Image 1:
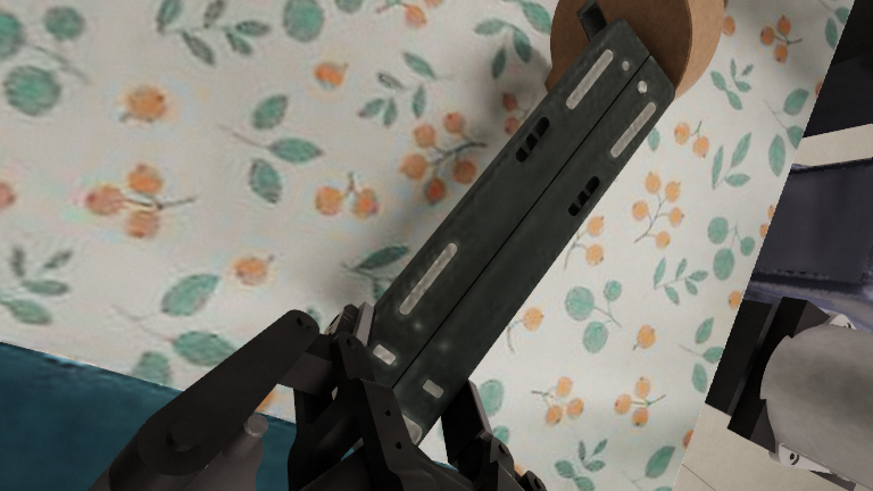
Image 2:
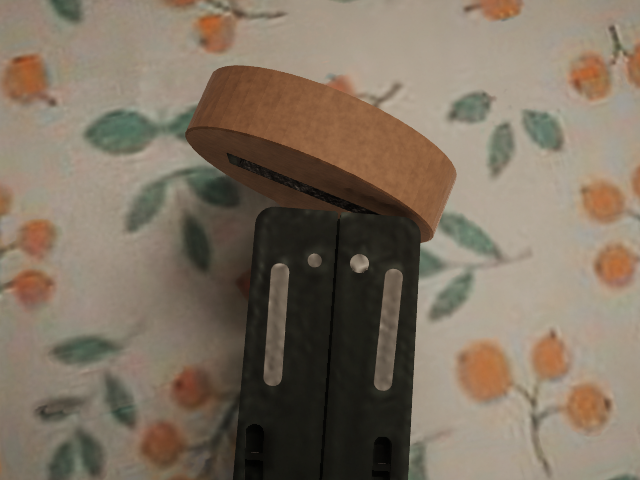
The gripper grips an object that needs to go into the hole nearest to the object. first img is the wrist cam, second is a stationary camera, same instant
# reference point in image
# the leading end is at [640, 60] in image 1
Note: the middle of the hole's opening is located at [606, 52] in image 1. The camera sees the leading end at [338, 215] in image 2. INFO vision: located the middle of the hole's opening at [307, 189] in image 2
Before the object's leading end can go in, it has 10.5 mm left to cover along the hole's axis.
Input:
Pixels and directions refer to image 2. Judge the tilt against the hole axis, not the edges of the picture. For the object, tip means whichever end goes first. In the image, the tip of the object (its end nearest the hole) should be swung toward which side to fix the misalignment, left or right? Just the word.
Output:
right
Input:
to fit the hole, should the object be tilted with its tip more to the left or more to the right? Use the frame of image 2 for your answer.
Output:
right
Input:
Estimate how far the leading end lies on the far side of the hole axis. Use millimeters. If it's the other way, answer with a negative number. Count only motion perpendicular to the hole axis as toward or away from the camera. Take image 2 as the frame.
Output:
-28.8
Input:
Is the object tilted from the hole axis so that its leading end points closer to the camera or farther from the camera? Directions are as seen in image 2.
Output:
farther
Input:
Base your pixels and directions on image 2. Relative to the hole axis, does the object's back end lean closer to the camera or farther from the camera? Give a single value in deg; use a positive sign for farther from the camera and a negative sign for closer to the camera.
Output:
-2.6
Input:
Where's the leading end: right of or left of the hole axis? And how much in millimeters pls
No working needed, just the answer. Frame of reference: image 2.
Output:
right, 14.8 mm
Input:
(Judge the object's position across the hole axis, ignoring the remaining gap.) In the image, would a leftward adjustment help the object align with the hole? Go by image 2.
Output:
Yes
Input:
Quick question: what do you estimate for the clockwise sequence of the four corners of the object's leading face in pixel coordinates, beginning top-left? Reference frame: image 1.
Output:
[604, 31], [622, 16], [676, 89], [655, 98]
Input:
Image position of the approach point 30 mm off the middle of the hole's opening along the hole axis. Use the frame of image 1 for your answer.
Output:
[574, 71]
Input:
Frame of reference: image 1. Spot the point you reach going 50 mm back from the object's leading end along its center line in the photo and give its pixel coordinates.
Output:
[595, 118]
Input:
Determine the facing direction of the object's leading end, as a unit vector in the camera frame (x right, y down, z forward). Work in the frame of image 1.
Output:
[0.62, -0.77, 0.14]
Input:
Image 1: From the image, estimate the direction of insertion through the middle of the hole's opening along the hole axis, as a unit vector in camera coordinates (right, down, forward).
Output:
[0.83, -0.53, 0.17]
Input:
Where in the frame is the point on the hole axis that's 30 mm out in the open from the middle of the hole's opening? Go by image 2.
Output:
[279, 257]
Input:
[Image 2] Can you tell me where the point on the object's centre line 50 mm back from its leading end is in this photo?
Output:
[329, 349]
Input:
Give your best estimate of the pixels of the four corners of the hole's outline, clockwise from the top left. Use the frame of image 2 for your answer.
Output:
[235, 156], [380, 215], [377, 222], [238, 166]
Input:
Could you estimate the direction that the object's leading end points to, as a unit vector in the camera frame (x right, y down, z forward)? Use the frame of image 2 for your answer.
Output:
[0.07, -0.98, 0.19]
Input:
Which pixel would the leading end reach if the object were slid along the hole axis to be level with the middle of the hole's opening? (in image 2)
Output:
[348, 190]
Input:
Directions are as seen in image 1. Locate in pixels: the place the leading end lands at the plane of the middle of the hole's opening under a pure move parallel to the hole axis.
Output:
[652, 52]
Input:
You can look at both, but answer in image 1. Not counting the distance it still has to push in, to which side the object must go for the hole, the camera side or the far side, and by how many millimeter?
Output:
To the far side, 28.7 mm.
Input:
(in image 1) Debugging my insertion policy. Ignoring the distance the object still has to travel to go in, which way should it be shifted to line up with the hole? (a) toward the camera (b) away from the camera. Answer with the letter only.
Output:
b
